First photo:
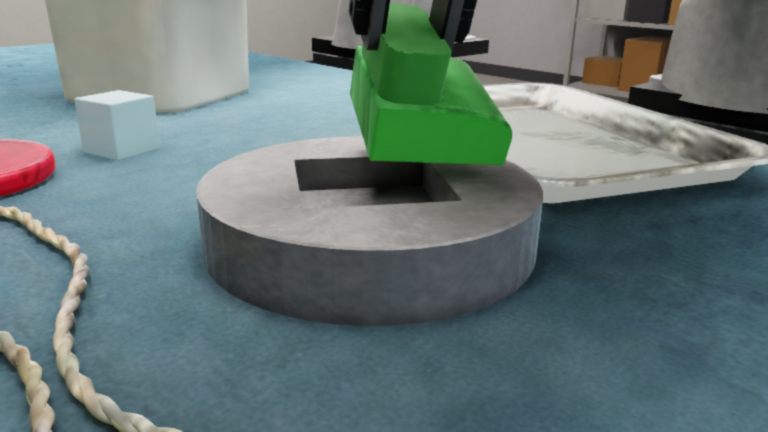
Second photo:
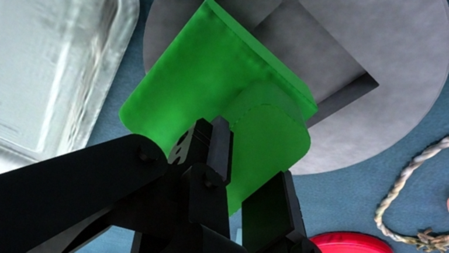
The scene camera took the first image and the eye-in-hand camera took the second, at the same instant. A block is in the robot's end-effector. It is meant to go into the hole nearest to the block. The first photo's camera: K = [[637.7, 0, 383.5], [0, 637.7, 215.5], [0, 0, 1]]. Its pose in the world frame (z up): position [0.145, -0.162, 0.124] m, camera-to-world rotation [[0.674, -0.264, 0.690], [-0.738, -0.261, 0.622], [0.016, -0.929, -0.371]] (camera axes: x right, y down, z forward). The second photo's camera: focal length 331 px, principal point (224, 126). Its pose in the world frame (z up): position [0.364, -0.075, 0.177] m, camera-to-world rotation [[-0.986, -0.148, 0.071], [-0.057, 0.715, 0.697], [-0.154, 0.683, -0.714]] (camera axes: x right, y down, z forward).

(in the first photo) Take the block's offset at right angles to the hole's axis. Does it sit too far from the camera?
Yes.
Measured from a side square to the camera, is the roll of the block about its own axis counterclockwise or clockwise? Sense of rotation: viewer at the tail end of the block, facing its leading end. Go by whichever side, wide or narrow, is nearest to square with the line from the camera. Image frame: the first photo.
counterclockwise
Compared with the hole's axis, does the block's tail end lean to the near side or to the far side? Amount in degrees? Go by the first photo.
near side, 14 degrees
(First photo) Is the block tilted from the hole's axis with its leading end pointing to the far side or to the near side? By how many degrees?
far side, 14 degrees
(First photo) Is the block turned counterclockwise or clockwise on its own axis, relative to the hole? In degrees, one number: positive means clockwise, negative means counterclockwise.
-1
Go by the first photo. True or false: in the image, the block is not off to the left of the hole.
True
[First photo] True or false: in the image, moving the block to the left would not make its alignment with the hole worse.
True
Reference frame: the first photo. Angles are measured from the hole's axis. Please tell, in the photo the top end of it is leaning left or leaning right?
right
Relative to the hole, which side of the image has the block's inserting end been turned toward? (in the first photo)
Left
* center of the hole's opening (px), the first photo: (370, 178)
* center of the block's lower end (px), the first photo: (422, 128)
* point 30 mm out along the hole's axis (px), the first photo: (371, 114)
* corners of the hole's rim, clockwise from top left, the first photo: (294, 159), (423, 154), (462, 200), (302, 208)
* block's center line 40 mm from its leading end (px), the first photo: (439, 49)
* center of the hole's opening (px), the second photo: (284, 83)
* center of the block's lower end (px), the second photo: (216, 92)
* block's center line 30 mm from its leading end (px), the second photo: (211, 120)
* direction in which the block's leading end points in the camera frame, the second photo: [0.05, -0.48, 0.87]
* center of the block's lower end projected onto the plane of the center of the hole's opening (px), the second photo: (222, 71)
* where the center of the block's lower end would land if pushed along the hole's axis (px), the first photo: (420, 164)
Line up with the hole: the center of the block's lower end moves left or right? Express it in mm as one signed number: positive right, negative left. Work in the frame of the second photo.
33.8
